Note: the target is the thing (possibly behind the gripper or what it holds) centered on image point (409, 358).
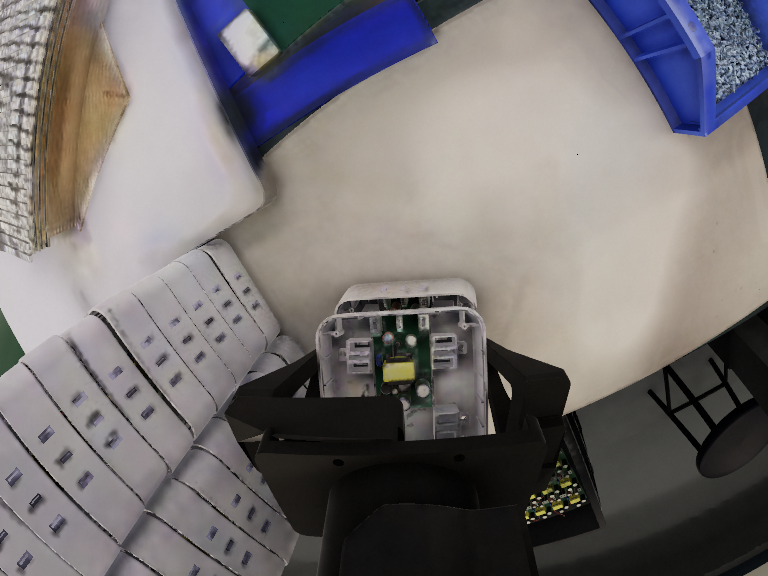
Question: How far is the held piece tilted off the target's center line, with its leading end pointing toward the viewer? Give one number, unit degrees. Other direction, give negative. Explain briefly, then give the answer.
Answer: If it were straight, the held piece would be seen about 41° from end-on
It's seen about 14° from end-on
Its tail end leans 41 - 14 = 27° toward the viewer, so its leading end points away from the viewer
Answer: -27
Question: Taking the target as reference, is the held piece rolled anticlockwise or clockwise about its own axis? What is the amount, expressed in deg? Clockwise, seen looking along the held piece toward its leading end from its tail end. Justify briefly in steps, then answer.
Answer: Across its leading end, its midline runs from x=329, y=388 to x=479, y=380
Matched to the target, that would run from x=330, y=390 to x=479, y=378
So it's rolled about 2° clockwise
Answer: 2° clockwise
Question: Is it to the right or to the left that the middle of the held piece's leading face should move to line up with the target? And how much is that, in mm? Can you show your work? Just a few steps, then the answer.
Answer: Leading end at x=404, y=385, target at x=409, y=358
Gap along the axis ≈ 29.9 mm
Pushed straight on, it lands at x=410, y=357
Its miss has a component of 1.1 px to the right
Scale that way ≈ 1.47 px/mm
Offset = 1.1 / 1.47 = 0.7 mm
Answer: 0.7 mm left
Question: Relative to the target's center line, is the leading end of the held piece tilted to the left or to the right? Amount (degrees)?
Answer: 2° left
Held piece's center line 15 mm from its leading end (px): x=403, y=392
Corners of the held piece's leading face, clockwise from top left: x=324, y=314, x=476, y=304, x=480, y=449, x=336, y=456
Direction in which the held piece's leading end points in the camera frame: [0.07, 0.03, 1.00]
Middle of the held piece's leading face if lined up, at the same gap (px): x=403, y=386
